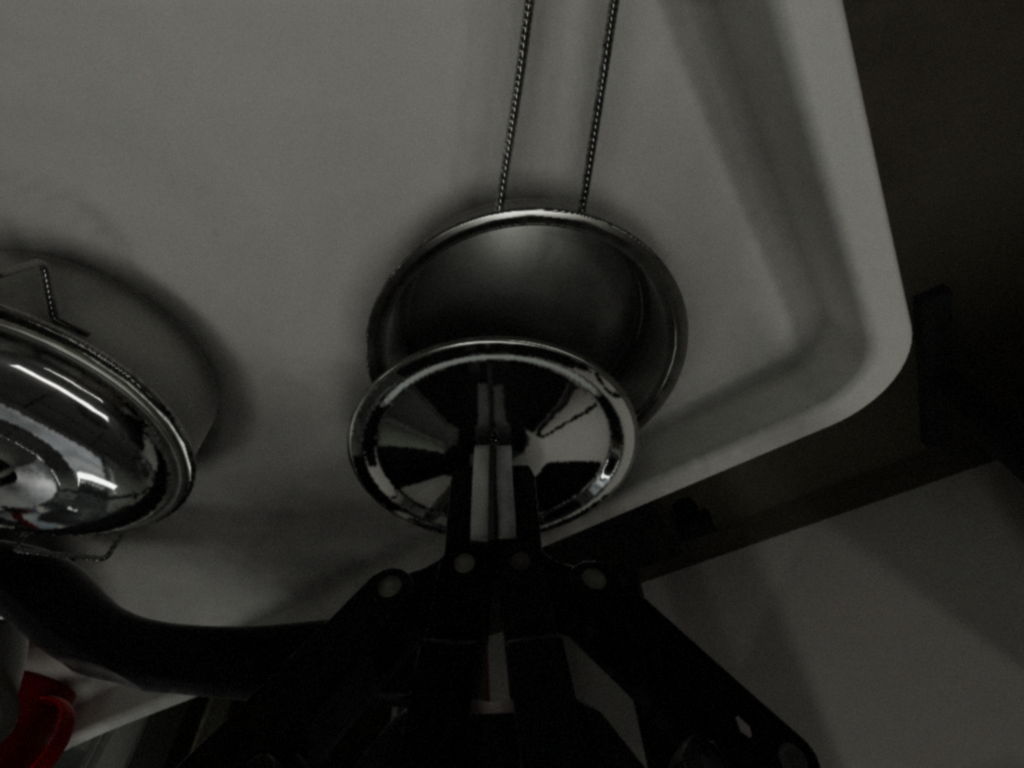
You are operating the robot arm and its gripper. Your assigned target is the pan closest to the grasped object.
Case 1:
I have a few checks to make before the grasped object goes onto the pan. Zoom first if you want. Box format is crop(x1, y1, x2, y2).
crop(160, 100, 740, 680)
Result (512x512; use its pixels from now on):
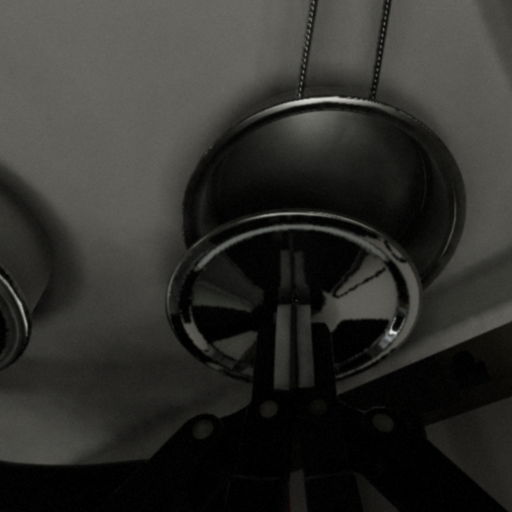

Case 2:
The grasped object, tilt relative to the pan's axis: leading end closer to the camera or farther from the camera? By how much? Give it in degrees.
closer, 1 deg

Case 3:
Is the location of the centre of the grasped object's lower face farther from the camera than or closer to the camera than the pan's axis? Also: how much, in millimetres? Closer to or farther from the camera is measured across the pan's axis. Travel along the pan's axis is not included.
farther, 34.2 mm

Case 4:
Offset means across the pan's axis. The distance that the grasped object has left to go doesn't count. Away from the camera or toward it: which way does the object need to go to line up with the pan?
toward
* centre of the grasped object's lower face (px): [295, 310]
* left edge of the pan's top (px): [184, 246]
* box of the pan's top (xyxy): [180, 95, 466, 329]
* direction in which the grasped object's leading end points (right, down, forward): [-0.05, -0.64, 0.77]
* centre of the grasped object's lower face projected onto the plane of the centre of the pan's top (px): [295, 306]
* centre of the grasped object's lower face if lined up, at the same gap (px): [325, 239]
